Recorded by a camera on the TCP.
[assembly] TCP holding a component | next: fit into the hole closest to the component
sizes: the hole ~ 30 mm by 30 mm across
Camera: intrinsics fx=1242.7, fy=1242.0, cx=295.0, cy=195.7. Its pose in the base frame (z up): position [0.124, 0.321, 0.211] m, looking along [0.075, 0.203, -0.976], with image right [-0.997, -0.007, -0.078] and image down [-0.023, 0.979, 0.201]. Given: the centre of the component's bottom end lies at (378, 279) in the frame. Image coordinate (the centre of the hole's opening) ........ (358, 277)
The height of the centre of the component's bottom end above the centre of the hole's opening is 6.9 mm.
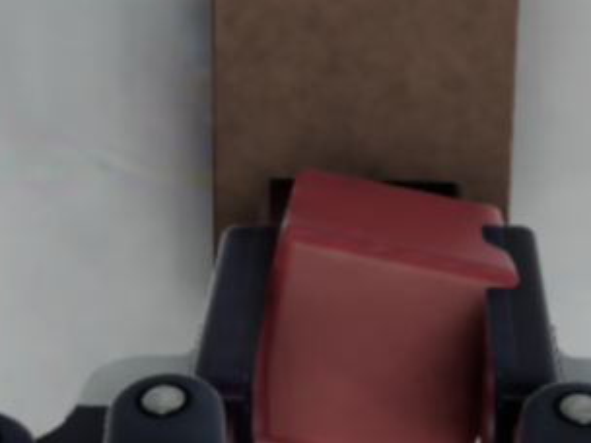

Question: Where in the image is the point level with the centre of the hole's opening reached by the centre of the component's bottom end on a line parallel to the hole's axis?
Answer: (379, 266)
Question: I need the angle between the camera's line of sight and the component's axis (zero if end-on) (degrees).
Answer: 20°
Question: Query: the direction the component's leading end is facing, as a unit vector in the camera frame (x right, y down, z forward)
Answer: [0.07, -0.28, 0.96]
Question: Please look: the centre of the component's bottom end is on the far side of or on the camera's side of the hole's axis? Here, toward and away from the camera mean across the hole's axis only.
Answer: camera's side
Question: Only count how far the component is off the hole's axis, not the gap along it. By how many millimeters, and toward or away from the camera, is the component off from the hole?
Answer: 2.0 mm toward the camera.
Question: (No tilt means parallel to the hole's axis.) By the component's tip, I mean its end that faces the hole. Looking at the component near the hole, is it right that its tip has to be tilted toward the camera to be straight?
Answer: No
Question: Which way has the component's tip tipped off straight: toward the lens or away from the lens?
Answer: Toward the lens, by 5°.
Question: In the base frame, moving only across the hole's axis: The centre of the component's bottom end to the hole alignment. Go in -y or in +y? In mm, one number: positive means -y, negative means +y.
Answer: -1.8
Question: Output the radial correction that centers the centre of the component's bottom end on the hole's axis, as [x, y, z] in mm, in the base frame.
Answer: [3.1, 1.8, 0.0]
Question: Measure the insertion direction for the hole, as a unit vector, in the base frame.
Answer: [0.00, 0.00, -1.00]
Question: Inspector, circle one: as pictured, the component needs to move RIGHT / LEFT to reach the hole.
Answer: Left
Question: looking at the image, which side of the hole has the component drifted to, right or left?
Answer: right
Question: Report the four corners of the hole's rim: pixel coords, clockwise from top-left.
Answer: (259, 177), (461, 182), (454, 375), (258, 369)
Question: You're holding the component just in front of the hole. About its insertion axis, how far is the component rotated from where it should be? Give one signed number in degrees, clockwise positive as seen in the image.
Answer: +11°
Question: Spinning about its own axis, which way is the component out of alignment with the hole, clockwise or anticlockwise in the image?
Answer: It's out clockwise.
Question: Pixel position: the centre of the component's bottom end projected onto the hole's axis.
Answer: (356, 290)
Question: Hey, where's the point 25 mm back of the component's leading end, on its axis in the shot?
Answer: (376, 348)
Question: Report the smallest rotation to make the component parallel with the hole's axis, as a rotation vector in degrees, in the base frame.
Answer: [5, 0, 0]
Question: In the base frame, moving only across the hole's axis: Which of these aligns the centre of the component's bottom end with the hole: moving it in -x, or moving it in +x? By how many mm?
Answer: +x, 3.1 mm
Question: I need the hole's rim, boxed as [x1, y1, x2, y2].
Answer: [258, 177, 461, 375]
